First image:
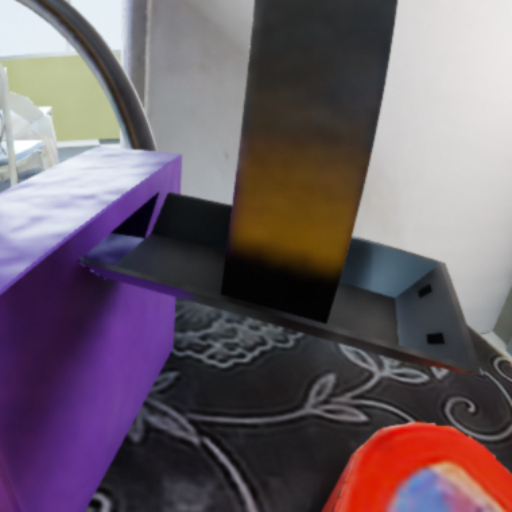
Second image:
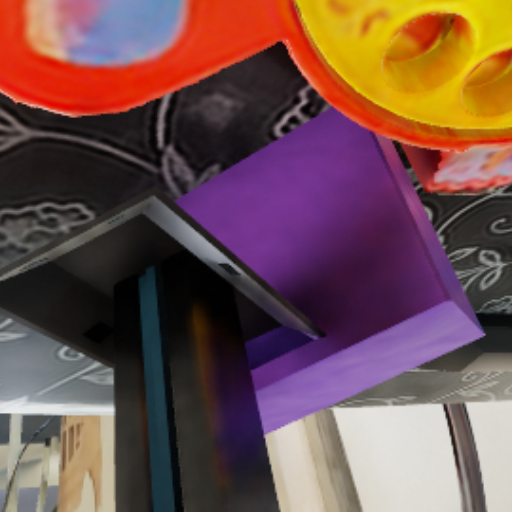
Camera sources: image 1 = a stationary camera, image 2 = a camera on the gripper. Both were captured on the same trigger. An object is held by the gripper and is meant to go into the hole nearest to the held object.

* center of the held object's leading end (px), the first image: (130, 237)
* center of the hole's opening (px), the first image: (126, 238)
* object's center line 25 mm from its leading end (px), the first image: (248, 267)
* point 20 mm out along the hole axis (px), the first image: (218, 254)
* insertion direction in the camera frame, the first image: [-0.95, -0.20, 0.23]
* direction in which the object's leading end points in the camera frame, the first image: [-0.93, -0.27, 0.27]
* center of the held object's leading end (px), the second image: (248, 353)
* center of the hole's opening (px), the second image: (247, 353)
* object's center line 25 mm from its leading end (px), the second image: (191, 315)
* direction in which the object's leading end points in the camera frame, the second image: [0.46, 0.56, 0.69]
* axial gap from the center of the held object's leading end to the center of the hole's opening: 1.6 mm
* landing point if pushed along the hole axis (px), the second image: (252, 355)
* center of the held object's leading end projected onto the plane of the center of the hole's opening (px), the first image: (123, 236)
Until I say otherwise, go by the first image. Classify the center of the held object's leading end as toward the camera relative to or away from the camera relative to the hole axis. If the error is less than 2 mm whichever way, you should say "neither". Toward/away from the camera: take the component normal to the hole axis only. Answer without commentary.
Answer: neither
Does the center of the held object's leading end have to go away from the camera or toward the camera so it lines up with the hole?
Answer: away
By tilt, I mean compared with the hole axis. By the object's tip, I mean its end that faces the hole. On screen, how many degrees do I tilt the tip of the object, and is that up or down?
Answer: 4°, down
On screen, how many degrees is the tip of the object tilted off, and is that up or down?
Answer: 4°, up
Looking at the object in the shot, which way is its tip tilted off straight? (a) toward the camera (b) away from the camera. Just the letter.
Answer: b
